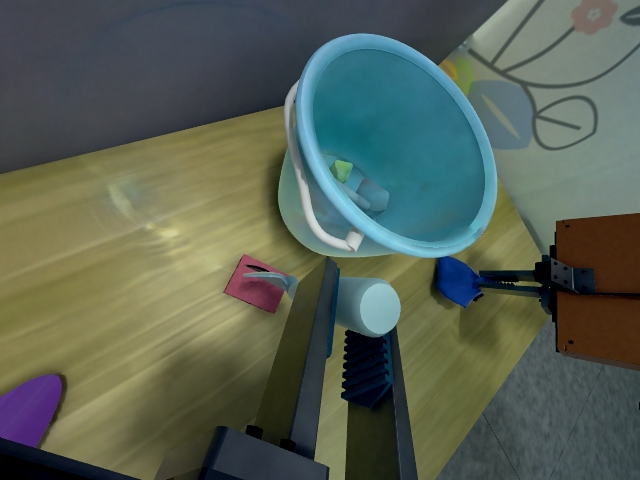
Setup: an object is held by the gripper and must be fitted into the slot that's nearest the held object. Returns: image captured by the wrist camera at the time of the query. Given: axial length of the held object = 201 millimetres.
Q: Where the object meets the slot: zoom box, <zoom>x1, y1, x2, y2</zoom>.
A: <zoom>220, 220, 320, 320</zoom>
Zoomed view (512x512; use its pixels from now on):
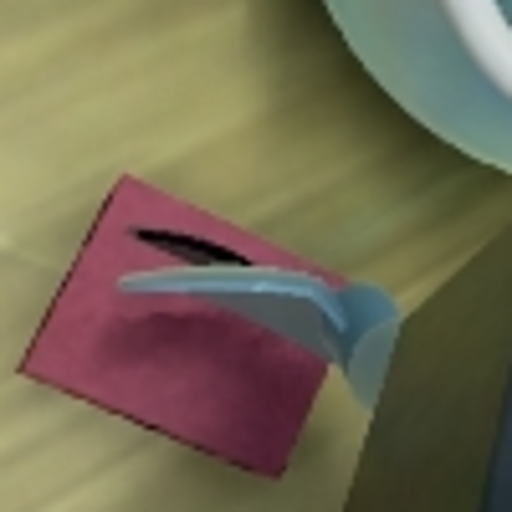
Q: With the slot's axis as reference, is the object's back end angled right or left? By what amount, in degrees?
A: right, 0.8°
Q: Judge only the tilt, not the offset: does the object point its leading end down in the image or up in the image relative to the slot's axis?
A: up
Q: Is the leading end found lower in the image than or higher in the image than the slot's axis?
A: lower
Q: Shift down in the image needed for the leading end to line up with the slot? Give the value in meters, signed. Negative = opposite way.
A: -0.0138
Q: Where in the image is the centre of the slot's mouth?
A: [221, 261]
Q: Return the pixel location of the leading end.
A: [249, 315]
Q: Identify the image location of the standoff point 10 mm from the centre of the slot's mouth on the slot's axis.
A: [229, 257]
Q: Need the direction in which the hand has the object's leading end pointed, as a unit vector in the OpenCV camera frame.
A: [-0.40, 0.13, 0.91]
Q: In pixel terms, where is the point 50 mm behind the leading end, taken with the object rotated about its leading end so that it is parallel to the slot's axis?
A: [307, 298]
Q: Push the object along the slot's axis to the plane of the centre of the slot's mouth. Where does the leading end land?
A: [226, 323]
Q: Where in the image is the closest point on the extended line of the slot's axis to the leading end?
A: [244, 249]
